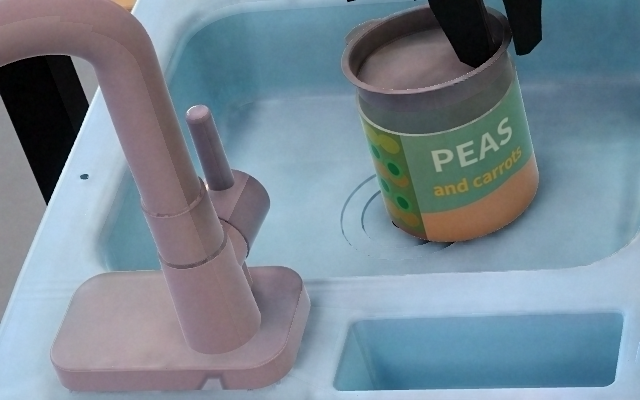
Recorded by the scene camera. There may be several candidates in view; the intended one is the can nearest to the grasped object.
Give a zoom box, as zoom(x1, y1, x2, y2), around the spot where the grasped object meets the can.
zoom(290, 0, 600, 310)
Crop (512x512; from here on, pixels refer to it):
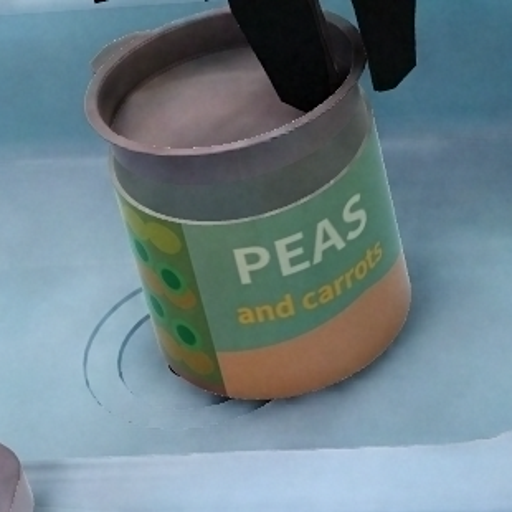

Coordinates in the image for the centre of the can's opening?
(239, 137)

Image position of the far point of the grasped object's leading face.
(218, 54)

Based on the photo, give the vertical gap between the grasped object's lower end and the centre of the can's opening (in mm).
8 mm

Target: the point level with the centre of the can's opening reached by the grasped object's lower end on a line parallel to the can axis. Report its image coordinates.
(240, 139)

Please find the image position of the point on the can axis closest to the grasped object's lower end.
(233, 111)

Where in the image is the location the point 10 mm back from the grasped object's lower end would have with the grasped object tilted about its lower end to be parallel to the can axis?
(225, 80)

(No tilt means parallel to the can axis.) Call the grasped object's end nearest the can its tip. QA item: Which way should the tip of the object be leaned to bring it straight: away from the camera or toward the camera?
The tip should be leaned 7° away from the camera.

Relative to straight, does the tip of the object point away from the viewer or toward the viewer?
toward
